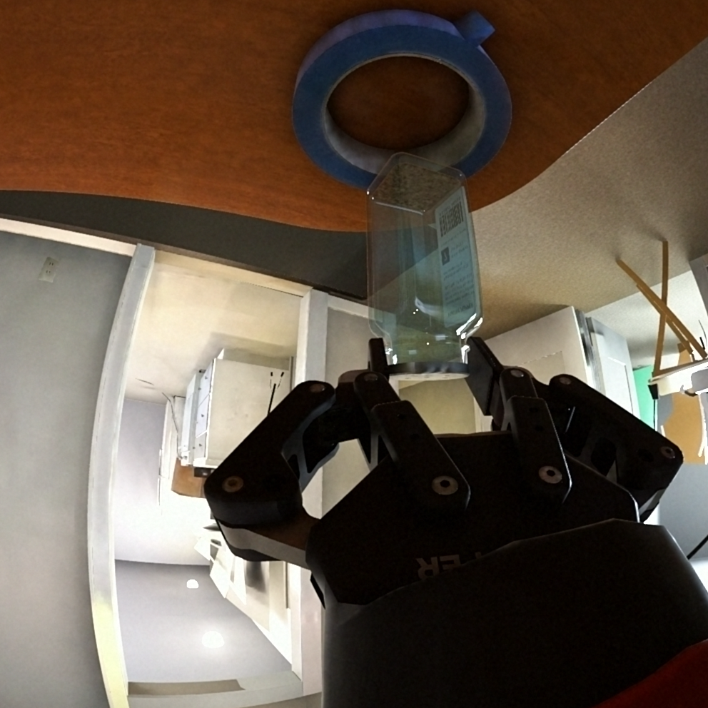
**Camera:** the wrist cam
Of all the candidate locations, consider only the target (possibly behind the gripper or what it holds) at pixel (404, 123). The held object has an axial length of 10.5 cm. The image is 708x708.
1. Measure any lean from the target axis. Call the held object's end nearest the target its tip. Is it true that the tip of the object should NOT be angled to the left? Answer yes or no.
no
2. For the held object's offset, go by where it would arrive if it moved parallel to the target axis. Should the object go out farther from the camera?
No
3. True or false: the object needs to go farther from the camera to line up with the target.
False
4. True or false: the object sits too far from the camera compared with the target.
True
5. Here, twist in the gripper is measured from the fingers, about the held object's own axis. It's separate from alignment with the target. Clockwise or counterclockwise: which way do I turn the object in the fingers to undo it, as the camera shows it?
counterclockwise
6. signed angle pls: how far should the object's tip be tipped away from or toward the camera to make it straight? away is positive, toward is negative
+11°
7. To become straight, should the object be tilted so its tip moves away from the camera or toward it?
It should be tilted so its tip moves away from the camera.
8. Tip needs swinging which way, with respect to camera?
Away from the camera.
